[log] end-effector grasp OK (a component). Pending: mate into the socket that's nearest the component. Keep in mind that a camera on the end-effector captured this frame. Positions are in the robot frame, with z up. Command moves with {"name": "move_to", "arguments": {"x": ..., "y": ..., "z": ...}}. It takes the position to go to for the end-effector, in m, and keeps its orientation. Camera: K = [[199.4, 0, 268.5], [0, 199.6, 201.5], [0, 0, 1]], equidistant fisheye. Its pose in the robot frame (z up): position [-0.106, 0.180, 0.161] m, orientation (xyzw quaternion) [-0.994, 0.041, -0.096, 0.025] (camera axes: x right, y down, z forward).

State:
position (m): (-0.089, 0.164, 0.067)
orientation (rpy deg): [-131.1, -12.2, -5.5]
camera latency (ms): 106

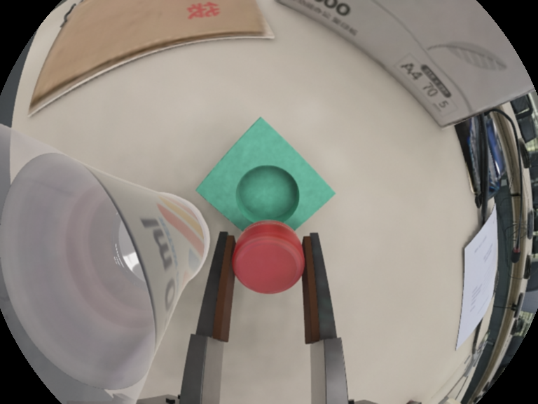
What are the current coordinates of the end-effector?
(-0.089, 0.164, 0.067)

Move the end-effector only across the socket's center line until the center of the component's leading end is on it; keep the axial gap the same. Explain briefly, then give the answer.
Now at (-0.089, 0.164, 0.067)
Move by (-0.001, 0.021, 0.009)
x: -0.089 - 0.001 = -0.090
y: 0.164 + 0.021 = 0.185
z: 0.067 + 0.009 = 0.076
Answer: {"name": "move_to", "arguments": {"x": -0.090, "y": 0.185, "z": 0.076}}
